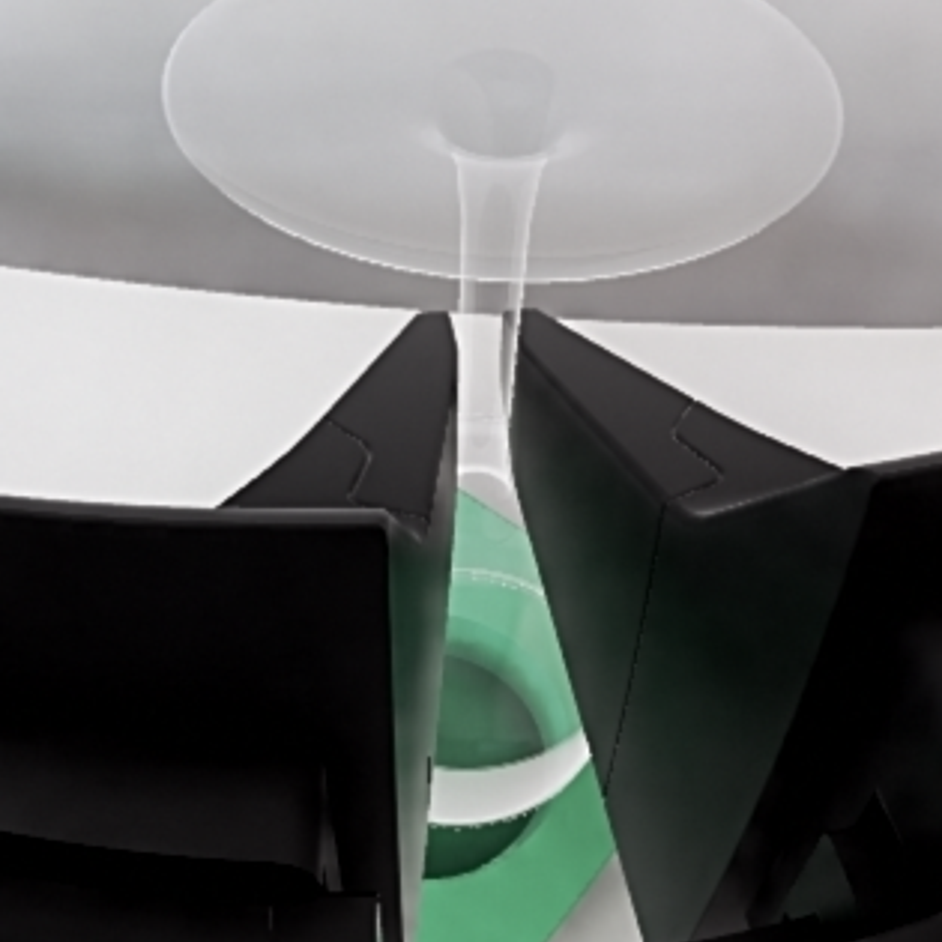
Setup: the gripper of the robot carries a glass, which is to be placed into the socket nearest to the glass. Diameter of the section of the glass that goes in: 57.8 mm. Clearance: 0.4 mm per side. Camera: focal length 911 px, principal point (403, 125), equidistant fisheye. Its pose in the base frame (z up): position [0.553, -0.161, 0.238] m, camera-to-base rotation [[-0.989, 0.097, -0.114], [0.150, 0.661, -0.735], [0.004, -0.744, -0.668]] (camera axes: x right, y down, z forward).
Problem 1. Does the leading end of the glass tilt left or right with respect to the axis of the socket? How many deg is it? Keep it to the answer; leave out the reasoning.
1° right
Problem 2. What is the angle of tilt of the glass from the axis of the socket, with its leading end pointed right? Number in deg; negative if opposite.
1
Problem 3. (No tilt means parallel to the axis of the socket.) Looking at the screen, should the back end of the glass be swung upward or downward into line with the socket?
downward
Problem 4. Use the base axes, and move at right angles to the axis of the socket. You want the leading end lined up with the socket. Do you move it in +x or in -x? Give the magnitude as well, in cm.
0.68 cm +x
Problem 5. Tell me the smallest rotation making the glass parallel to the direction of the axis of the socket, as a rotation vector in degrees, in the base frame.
[-9, 1, 0]
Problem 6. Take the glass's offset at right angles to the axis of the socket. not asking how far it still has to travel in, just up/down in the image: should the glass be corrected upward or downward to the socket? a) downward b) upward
a
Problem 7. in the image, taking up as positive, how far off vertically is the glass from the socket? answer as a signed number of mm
+6.5 mm
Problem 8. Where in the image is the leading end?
(457, 694)
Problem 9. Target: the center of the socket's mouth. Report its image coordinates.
(423, 742)
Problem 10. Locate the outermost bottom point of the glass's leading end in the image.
(462, 829)
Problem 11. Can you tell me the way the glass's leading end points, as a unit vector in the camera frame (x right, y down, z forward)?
[0.00, 0.84, 0.54]
